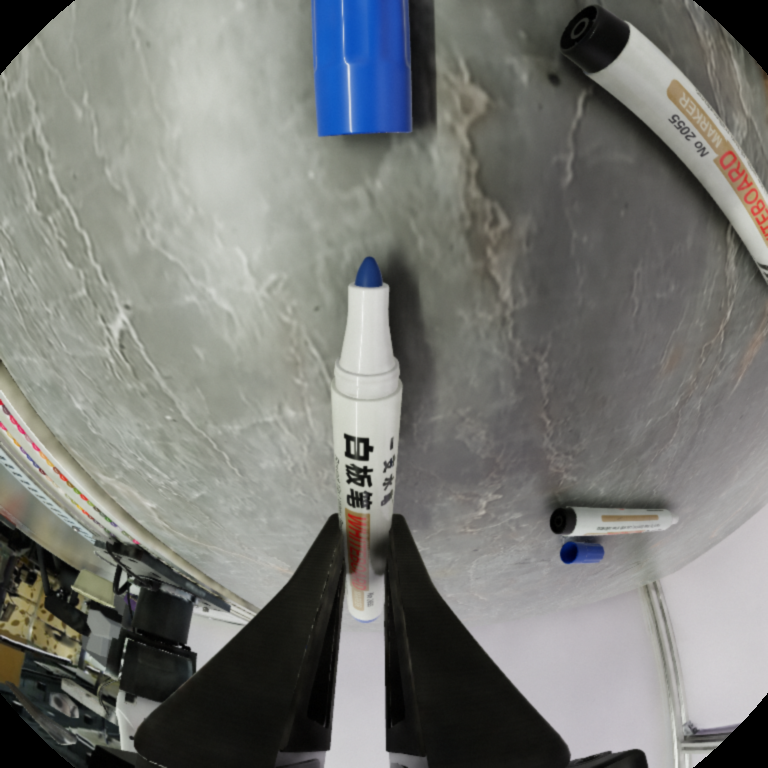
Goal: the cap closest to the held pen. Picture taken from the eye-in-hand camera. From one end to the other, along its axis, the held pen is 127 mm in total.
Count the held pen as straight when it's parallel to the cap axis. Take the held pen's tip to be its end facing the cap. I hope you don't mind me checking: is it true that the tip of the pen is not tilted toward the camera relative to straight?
Yes
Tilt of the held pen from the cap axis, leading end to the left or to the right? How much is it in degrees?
right, 4°
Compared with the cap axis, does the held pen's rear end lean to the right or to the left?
left
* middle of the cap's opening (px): (365, 133)
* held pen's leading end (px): (369, 256)
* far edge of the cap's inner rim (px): (364, 133)
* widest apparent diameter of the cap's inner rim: 82 px
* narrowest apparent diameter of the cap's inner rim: 2 px
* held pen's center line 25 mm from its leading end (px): (366, 388)
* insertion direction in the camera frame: [-0.03, -0.74, -0.67]
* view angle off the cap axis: 89°
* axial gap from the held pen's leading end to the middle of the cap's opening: 2.03 cm
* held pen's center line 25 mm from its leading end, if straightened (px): (375, 372)
